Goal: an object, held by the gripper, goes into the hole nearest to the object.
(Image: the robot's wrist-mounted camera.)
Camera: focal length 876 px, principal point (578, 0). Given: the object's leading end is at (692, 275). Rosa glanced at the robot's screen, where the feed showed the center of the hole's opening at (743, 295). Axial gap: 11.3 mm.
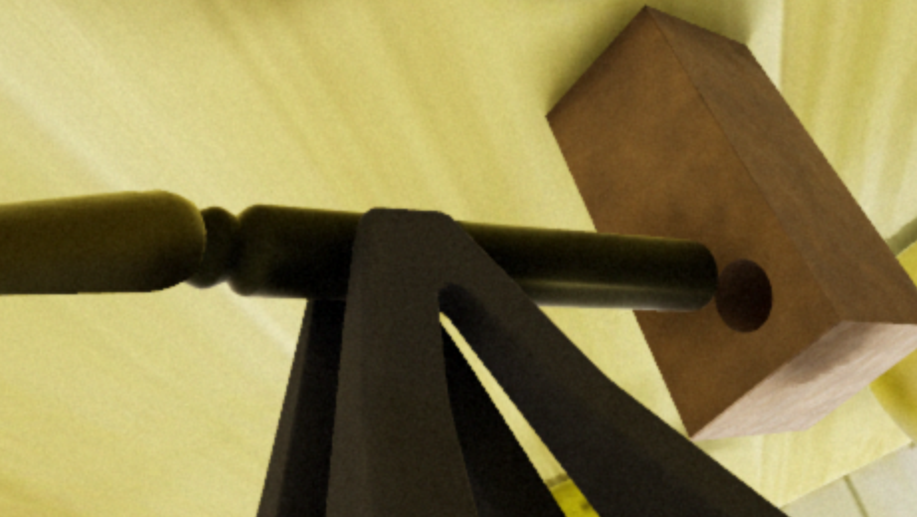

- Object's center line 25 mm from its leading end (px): (605, 272)
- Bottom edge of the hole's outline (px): (741, 333)
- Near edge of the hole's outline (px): (773, 298)
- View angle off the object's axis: 38.8°
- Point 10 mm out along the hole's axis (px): (712, 293)
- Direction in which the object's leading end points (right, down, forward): [0.72, 0.23, 0.66]
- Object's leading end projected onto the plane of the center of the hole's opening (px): (726, 278)
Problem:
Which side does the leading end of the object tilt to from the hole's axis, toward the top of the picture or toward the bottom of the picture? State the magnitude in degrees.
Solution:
2.5° up
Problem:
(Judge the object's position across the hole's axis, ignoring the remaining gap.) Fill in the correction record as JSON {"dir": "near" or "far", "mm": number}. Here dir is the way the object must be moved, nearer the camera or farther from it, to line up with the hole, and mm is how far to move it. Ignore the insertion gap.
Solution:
{"dir": "near", "mm": 4}
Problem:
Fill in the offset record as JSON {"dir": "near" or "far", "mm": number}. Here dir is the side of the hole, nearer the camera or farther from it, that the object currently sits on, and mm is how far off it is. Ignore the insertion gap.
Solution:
{"dir": "far", "mm": 4}
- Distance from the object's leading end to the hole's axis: 5 mm
